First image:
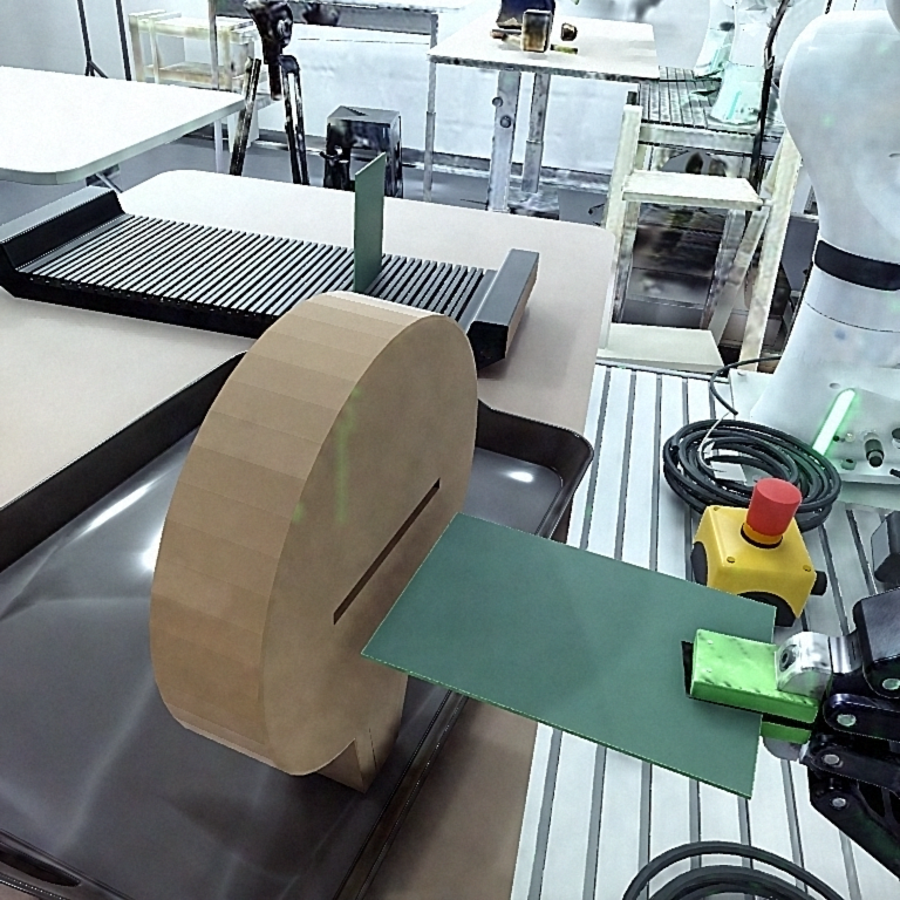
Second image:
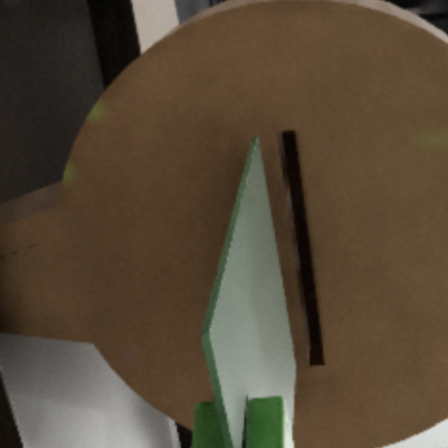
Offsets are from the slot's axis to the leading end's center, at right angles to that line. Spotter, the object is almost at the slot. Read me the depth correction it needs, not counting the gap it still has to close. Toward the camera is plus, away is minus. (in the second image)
-3 mm
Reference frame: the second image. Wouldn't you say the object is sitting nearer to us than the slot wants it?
Yes
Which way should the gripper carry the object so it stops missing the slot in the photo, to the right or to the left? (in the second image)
It should carry it to the right.
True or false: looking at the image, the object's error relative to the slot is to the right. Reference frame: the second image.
False
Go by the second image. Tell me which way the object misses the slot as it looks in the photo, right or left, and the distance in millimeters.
Left, 8 millimeters
